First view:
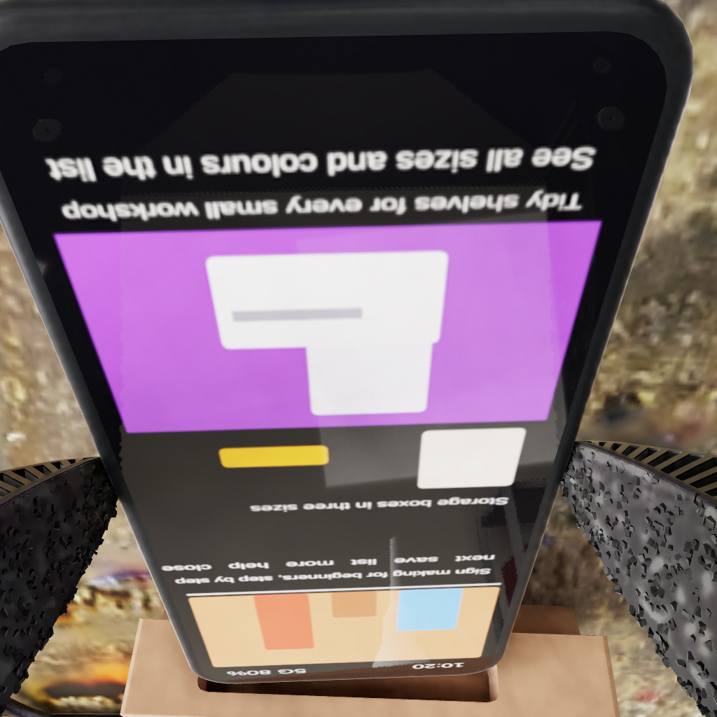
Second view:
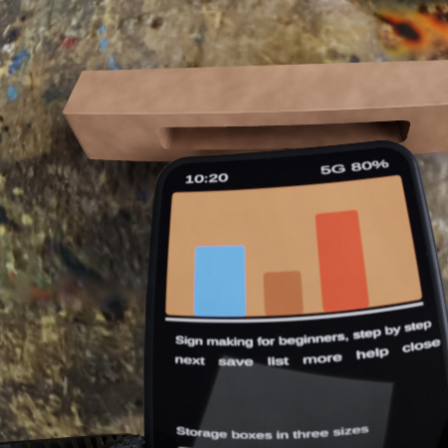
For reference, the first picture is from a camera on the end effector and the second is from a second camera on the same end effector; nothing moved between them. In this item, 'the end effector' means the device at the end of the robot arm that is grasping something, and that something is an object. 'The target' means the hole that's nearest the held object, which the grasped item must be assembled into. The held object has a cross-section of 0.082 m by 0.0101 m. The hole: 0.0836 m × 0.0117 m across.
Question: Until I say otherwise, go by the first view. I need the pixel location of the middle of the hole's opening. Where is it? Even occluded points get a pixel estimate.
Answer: (348, 674)

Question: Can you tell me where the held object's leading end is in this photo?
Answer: (347, 663)

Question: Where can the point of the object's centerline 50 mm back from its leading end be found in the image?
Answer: (344, 571)

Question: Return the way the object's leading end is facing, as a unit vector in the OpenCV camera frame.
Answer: [0.01, 0.72, 0.70]

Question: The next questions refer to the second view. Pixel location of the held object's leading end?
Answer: (284, 154)

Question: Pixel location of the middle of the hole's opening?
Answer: (283, 137)

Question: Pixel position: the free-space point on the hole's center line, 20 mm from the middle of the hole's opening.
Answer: (283, 189)

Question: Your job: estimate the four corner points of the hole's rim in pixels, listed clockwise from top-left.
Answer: (154, 127), (411, 119), (405, 142), (162, 149)

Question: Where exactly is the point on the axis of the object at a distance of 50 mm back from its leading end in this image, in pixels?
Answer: (293, 314)

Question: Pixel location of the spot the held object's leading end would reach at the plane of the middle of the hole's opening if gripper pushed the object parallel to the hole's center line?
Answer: (283, 140)

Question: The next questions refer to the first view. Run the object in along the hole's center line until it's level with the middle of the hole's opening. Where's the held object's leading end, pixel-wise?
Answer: (347, 668)

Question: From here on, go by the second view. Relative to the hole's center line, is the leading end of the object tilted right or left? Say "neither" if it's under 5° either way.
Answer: neither

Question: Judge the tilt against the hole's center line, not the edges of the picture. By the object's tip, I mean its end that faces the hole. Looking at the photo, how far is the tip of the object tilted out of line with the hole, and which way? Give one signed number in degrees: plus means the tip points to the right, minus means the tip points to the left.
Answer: -1.8°

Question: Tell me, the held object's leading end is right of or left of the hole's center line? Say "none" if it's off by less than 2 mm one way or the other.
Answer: none

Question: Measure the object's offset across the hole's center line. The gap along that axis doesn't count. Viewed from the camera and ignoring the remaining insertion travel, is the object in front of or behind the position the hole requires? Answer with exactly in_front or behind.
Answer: behind

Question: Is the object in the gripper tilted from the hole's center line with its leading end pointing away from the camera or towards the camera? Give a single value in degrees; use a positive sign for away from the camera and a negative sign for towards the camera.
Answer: -10.5

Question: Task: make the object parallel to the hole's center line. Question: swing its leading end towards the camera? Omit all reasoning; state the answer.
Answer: No

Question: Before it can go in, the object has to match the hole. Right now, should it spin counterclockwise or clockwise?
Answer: clockwise

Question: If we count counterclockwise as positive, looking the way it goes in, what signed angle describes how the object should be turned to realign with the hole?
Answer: -3.7°
